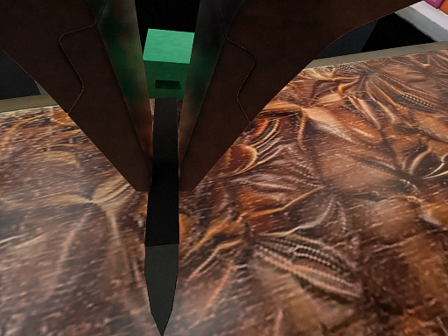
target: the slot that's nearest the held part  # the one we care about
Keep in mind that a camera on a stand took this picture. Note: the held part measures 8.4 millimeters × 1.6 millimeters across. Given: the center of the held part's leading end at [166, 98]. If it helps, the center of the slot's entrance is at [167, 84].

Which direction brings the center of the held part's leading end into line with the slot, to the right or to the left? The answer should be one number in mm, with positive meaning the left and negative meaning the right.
-0.4
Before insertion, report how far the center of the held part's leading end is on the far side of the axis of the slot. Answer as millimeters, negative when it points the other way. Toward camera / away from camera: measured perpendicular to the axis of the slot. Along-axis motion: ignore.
2.6
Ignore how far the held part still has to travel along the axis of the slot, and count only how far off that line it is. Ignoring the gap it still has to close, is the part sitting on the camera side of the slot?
No
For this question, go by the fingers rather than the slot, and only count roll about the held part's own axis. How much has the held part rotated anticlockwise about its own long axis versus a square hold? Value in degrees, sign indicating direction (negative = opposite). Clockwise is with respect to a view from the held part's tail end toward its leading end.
9
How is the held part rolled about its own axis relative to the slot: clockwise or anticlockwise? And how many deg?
Anticlockwise, 9°
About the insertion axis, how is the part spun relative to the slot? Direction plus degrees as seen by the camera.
CCW 9°
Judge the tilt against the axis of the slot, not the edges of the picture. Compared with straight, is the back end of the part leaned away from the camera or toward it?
Away from the camera
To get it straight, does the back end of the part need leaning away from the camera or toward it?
Toward the camera
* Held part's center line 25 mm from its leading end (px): [164, 145]
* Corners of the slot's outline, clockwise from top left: [153, 79], [181, 81], [181, 89], [154, 88]
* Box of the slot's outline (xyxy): [153, 79, 181, 89]
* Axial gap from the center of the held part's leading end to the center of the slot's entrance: 6.7 mm
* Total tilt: 8°
